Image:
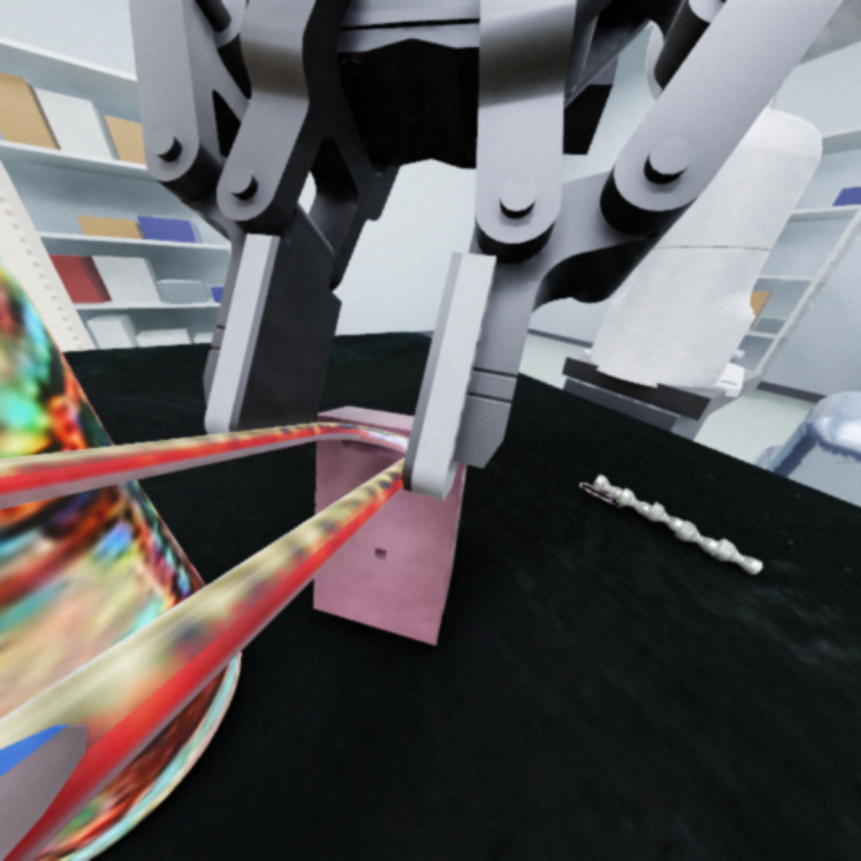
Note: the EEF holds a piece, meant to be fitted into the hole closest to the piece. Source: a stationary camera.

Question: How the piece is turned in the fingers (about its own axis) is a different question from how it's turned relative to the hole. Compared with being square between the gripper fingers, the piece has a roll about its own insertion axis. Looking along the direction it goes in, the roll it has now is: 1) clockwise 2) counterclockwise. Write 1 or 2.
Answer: 1
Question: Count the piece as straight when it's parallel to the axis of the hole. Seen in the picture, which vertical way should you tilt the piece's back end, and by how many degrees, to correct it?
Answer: Down, 6°
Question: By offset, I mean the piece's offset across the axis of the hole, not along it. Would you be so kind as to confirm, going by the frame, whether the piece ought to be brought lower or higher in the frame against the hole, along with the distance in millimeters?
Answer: Lower, 5 mm
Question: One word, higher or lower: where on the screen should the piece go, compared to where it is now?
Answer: lower
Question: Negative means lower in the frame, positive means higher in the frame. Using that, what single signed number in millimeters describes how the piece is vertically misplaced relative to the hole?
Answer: +5 mm
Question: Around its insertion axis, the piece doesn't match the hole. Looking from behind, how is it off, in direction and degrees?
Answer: Clockwise by 4°
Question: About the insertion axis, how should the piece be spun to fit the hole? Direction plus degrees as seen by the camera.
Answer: CCW 4°
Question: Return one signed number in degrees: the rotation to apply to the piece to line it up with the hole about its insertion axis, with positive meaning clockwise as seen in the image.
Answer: -4
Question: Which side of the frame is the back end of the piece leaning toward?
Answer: Right
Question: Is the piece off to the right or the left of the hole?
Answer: It's off to the right.
